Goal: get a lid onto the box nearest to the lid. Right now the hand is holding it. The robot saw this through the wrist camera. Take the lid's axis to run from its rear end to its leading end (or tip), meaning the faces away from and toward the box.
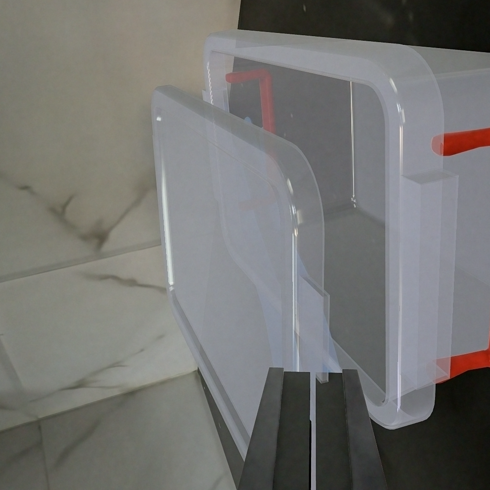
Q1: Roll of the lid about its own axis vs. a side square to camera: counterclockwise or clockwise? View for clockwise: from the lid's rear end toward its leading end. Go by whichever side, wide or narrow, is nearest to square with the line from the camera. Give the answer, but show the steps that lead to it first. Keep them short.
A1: Across its leading end, its midline runs from (213, 105) to (227, 391)
Square to the camera, that would run from (195, 110) to (248, 419)
So it's rolled about 26° clockwise
So: Clockwise
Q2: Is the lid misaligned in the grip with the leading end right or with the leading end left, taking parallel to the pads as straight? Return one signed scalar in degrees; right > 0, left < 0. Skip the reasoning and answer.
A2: 63
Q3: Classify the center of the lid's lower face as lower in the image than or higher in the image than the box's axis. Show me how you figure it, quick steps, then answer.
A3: Leading end at (221, 260), box at (275, 193)
Gap along the axis ≈ 31.1 mm
Pushed straight on, it lands at (282, 245)
Its miss has a component of 52.0 px down in the image
Scale that way ≈ 2.1 px/mm
Offset = 52.0 / 2.1 = 24.8 mm
So: Lower
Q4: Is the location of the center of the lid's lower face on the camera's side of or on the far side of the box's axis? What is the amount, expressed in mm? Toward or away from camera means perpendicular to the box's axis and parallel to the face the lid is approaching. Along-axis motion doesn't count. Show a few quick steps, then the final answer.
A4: Leading end at (221, 260), box at (275, 193)
Gap along the axis ≈ 31.1 mm
Pushed straight on, it lands at (282, 245)
Its miss has a component of 5.1 px away from the camera
Scale that way ≈ 0.75 px/mm
Offset = 5.1 / 0.75 = 6.8 mm
So: 6.8 mm to the far side
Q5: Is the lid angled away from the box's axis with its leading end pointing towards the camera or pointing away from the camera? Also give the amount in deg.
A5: 1 degree away
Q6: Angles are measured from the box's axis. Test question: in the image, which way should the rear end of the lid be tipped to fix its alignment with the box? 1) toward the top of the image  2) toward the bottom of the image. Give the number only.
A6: 2
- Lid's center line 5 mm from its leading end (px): (211, 262)
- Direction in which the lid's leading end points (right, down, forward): [0.94, -0.14, 0.30]
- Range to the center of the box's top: 26.9 cm
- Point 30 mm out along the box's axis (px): (215, 206)
